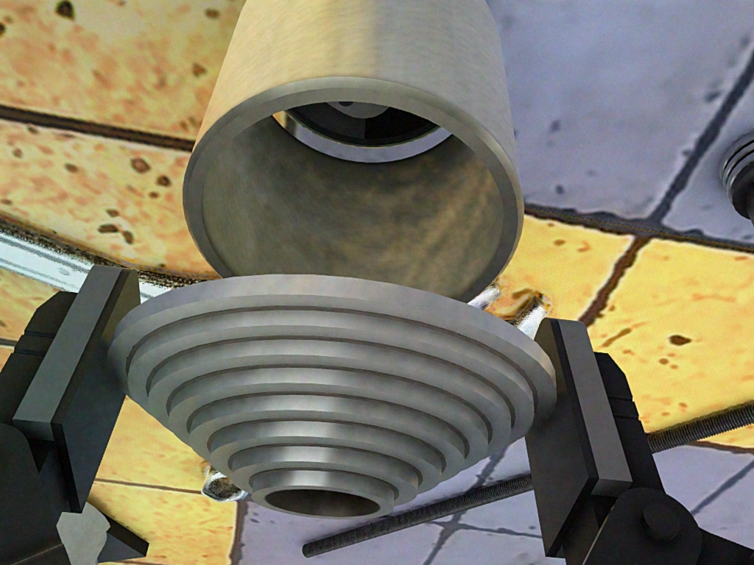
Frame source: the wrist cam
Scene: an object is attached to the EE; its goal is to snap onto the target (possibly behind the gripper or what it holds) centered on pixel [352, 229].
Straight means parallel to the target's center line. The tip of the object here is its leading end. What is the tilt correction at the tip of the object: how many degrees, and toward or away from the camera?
12° away from the camera

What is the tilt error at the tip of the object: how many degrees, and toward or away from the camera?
12° toward the camera

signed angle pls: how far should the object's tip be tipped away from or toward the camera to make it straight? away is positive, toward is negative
+12°

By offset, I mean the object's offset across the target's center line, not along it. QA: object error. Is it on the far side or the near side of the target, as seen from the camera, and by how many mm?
Far side, 3.5 mm

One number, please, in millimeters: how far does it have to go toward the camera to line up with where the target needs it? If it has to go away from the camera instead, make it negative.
+3.5 mm

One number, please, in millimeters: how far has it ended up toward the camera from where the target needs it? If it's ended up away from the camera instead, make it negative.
-3.5 mm
